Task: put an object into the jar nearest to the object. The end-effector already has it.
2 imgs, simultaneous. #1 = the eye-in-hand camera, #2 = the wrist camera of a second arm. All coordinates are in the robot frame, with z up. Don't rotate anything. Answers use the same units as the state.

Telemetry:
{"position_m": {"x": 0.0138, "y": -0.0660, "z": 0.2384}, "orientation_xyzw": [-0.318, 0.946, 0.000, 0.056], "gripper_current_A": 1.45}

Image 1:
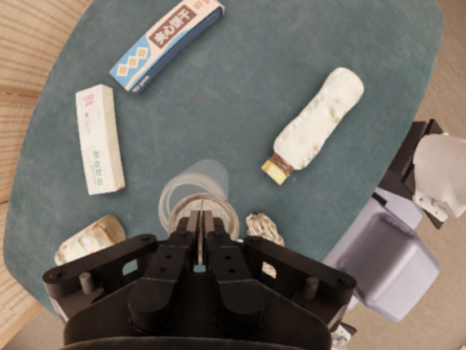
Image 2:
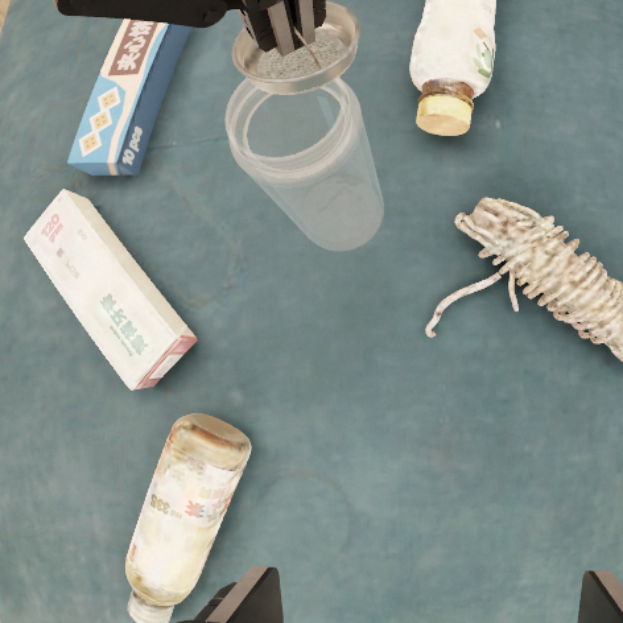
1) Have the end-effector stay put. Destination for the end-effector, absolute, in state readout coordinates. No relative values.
{"x": 0.0138, "y": -0.0660, "z": 0.2384}
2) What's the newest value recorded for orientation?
[-0.318, 0.946, 0.000, 0.056]
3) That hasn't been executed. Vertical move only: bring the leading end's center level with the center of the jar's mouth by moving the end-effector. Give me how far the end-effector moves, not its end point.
{"x": 0.0000, "y": 0.0000, "z": -0.0270}
